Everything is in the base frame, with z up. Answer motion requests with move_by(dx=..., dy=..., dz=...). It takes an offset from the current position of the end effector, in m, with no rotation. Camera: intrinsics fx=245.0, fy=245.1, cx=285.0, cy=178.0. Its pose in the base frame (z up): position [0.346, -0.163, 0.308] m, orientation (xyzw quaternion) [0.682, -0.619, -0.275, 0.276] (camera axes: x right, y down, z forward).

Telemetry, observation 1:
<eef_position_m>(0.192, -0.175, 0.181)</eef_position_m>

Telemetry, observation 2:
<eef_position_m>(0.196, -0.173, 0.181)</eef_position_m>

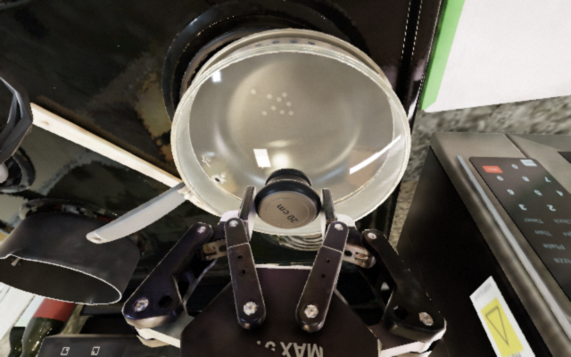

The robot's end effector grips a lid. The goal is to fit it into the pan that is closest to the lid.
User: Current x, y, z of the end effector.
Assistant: (0.196, -0.173, 0.181)
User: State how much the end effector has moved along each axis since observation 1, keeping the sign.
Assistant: (0.004, 0.002, 0.000)
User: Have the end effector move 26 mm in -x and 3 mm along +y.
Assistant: move_by(dx=-0.026, dy=0.003, dz=0.000)
